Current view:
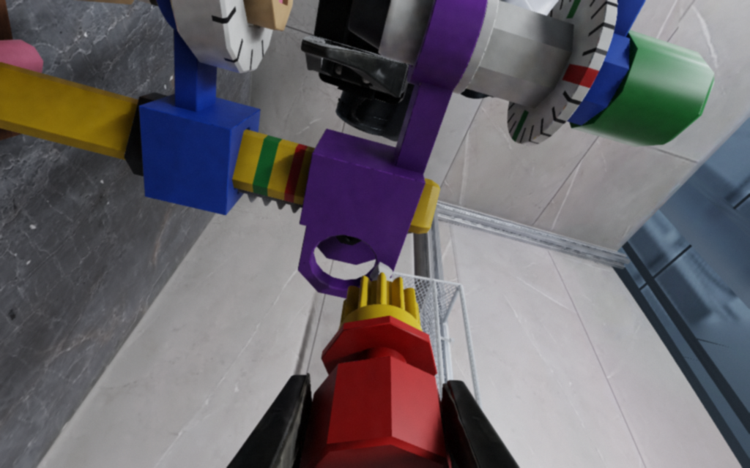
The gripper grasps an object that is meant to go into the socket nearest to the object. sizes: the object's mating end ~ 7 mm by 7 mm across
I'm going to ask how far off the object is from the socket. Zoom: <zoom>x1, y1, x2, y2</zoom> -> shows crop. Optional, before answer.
<zoom>290, 200, 450, 360</zoom>
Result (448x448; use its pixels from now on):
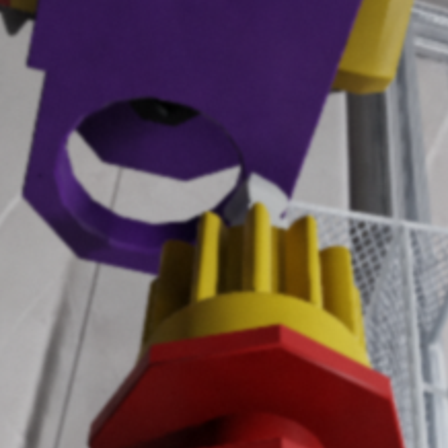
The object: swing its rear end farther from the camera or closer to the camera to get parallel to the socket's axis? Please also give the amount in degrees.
1° farther
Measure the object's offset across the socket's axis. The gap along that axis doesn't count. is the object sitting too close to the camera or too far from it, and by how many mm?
too close to the camera, 4 mm
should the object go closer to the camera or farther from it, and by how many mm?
farther from the camera, 4 mm
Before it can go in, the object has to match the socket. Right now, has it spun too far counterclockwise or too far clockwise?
counterclockwise
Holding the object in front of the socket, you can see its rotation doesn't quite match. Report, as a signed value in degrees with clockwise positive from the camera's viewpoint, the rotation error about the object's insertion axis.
-15 degrees
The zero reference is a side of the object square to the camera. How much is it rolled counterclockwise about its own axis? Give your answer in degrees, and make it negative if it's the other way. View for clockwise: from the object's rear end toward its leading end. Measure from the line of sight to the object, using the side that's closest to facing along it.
-31
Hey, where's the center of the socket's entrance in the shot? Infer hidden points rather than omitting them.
(166, 88)
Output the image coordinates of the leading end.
(256, 188)
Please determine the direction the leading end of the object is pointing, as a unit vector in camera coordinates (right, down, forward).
[0.03, -0.48, 0.87]
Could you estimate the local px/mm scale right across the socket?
5.6
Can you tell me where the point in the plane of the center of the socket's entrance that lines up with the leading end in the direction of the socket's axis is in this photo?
(258, 78)
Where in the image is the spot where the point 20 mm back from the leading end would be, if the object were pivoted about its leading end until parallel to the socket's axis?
(254, 277)
